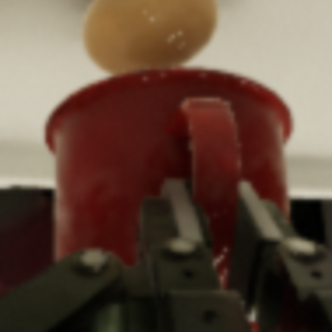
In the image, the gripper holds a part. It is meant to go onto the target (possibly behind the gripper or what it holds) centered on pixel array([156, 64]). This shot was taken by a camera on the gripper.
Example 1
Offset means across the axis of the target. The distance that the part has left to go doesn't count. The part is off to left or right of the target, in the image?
Right

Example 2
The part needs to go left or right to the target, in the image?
Left
